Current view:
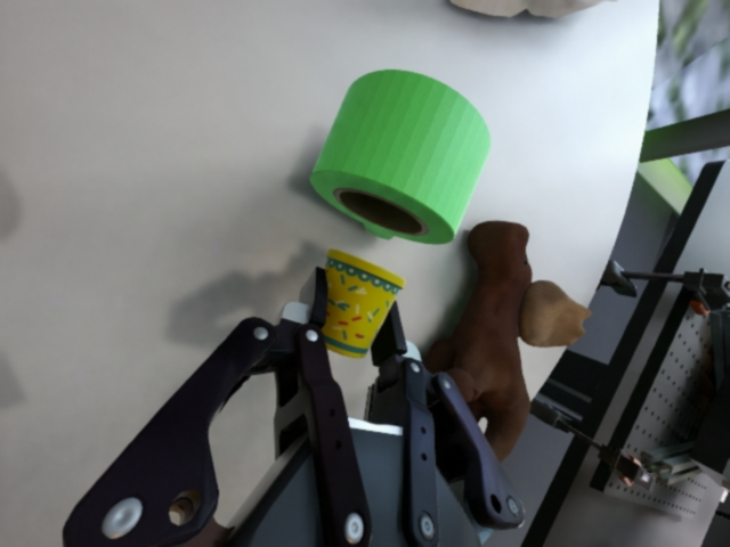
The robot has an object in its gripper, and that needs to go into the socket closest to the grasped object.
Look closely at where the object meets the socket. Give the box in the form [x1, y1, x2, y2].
[290, 140, 510, 360]
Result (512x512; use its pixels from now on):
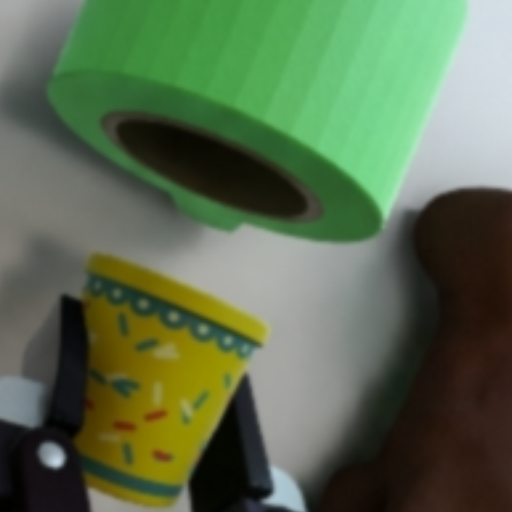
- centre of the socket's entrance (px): [210, 172]
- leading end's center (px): [180, 291]
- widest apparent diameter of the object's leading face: 196 px
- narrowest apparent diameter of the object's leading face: 15 px
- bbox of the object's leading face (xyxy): [90, 251, 271, 328]
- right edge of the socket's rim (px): [304, 213]
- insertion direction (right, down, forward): [0.39, -0.92, 0.03]
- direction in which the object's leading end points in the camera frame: [0.39, -0.92, 0.04]
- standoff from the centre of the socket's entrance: 28.3 mm
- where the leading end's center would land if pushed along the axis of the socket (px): [225, 184]
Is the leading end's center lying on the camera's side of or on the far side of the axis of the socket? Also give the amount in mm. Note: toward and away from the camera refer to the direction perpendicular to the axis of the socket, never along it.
Can't tell exactly from this view: somewhere between 3.0 mm to the camera's side and 8.0 mm to the far side. A closer look or another angle would help.
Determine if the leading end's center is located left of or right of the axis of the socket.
right
